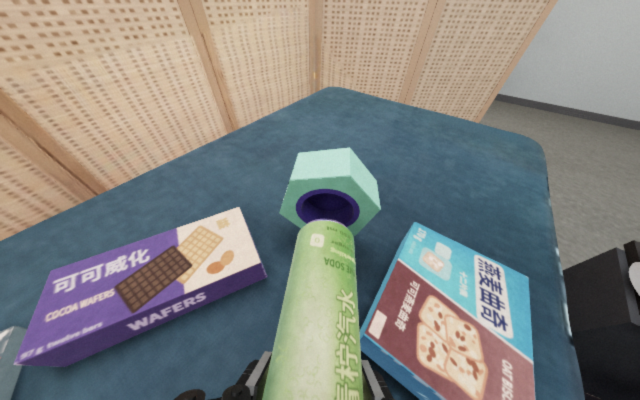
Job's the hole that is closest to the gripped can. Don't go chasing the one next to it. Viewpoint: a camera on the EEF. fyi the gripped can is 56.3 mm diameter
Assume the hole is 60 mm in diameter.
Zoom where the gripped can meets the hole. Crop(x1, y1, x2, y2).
crop(190, 110, 480, 400)
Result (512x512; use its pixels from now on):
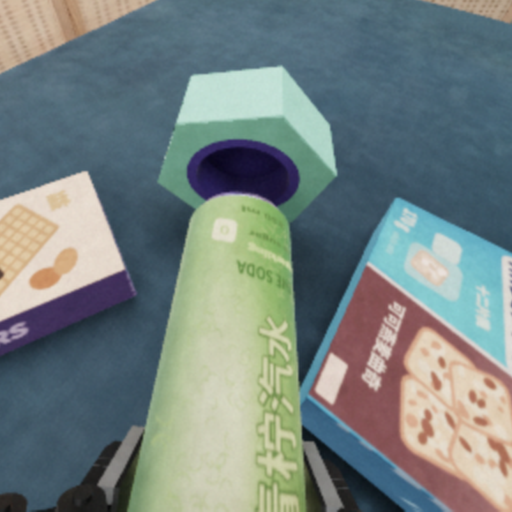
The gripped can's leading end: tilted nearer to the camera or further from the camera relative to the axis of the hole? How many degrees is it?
Further, 6°
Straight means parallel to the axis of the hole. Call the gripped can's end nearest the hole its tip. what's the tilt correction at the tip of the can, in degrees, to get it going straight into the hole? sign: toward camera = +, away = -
+6°
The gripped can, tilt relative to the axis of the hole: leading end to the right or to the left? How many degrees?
Left, 1°
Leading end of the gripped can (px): (239, 220)
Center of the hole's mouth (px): (242, 179)
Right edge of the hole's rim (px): (288, 184)
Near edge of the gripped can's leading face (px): (242, 190)
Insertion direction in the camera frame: [0.10, -0.73, 0.67]
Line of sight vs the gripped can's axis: 51°
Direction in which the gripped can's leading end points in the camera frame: [0.08, -0.65, 0.75]
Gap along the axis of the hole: 31.7 mm
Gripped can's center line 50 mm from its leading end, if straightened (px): (231, 308)
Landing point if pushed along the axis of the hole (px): (243, 178)
